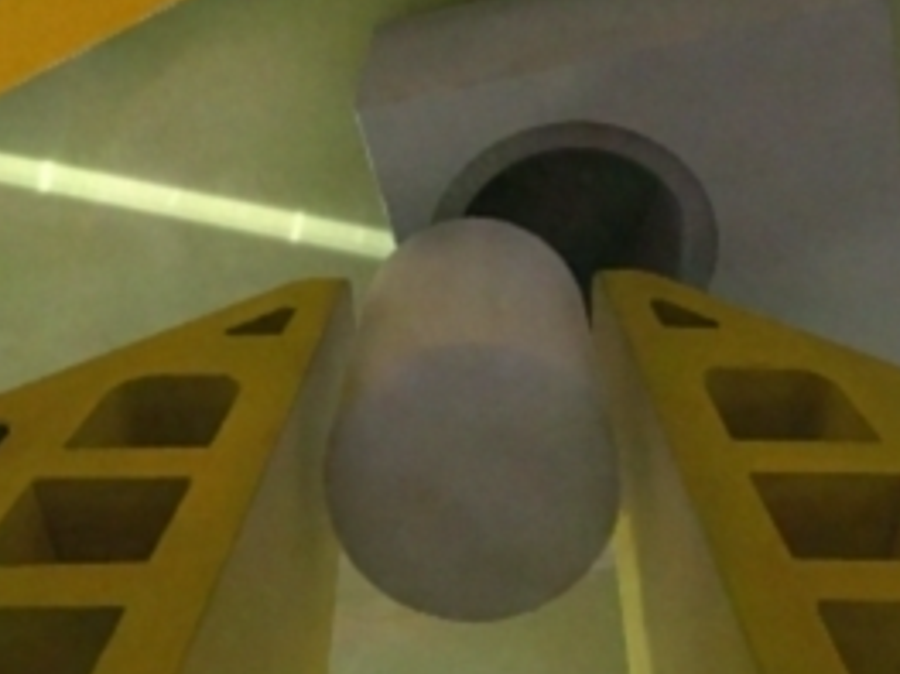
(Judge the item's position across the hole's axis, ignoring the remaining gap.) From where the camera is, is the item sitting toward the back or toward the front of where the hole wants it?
back

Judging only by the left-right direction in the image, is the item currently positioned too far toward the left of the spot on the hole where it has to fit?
Yes

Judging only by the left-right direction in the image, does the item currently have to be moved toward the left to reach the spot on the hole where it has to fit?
No

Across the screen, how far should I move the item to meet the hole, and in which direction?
11.5 mm to the right

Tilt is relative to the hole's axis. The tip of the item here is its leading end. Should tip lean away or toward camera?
toward
